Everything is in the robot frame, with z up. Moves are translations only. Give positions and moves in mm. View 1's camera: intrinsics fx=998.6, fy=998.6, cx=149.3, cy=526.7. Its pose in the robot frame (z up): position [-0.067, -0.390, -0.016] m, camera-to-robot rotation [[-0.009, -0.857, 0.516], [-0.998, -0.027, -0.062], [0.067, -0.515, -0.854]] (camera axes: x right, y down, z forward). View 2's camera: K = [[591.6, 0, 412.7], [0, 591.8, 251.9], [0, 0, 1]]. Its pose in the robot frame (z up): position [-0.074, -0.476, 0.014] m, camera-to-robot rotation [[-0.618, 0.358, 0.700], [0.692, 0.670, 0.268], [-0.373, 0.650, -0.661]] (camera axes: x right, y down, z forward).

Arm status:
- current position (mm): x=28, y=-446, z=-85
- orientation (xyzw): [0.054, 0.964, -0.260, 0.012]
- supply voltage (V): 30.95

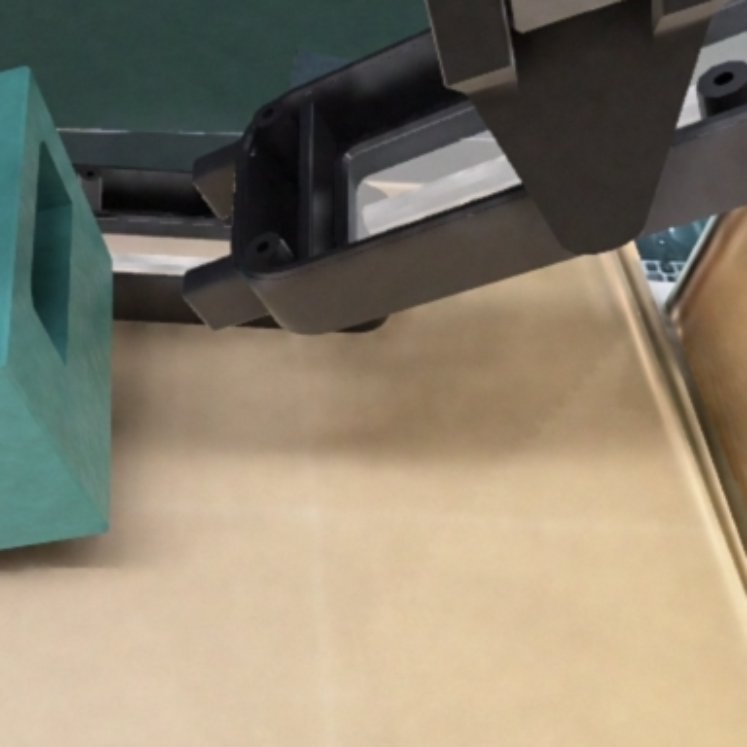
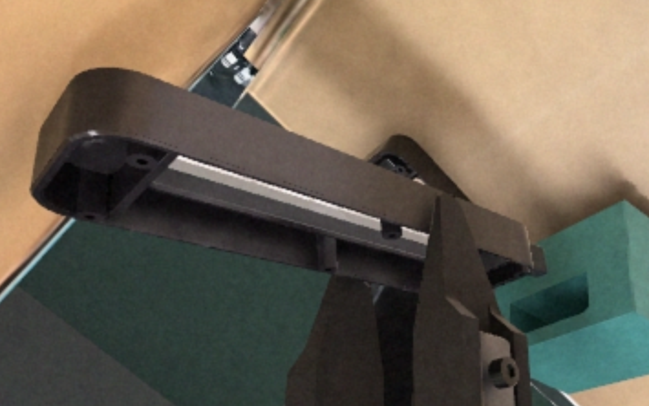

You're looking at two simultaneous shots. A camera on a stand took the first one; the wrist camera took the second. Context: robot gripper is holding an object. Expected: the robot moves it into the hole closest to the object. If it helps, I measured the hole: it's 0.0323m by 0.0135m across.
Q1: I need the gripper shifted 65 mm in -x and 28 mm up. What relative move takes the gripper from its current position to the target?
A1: x=-65, y=0, z=28
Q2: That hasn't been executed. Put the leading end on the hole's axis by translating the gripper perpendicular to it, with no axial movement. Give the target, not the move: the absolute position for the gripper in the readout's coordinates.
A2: x=33, y=-446, z=-84
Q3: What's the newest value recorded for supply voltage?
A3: 30.95 V
